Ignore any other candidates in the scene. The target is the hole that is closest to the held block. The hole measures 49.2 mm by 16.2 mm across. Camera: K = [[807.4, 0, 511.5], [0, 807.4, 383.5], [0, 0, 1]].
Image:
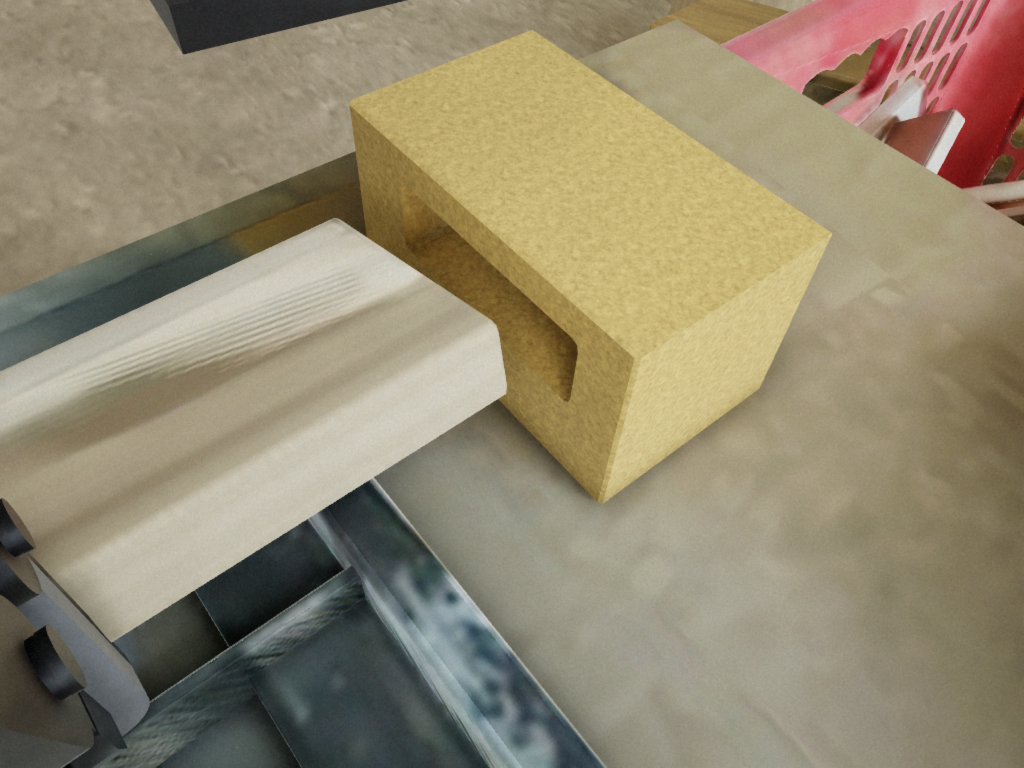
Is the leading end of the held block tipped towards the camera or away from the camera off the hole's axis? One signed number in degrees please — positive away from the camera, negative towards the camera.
1
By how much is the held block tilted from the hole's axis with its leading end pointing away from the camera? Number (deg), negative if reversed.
1
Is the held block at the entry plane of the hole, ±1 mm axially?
No
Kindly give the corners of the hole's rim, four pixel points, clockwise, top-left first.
[400, 180], [579, 344], [569, 406], [405, 246]
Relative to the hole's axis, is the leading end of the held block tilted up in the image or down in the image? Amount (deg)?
0°
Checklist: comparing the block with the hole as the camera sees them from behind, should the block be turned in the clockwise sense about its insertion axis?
Yes
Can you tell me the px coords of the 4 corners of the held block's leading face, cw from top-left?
[334, 213], [498, 322], [510, 396], [353, 279]
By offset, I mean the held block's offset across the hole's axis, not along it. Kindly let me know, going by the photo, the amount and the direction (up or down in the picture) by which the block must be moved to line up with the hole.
Down, 4.0 mm
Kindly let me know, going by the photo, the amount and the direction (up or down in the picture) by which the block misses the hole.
Up, 4.0 mm
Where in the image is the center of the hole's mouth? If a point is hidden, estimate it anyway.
[481, 289]
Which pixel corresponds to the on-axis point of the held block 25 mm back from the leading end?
[279, 370]
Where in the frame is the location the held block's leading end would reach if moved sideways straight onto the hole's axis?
[418, 323]
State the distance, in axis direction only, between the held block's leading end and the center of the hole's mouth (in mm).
13.6
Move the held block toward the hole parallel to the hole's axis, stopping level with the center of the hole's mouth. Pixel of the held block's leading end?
[481, 263]
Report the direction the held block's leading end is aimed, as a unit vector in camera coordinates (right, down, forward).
[0.77, -0.48, 0.42]
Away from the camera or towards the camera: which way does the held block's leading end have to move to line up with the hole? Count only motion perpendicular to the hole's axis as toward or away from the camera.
Away
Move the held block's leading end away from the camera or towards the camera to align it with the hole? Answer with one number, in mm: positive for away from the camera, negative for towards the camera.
4.6
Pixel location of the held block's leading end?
[415, 298]
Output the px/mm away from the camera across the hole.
2.4
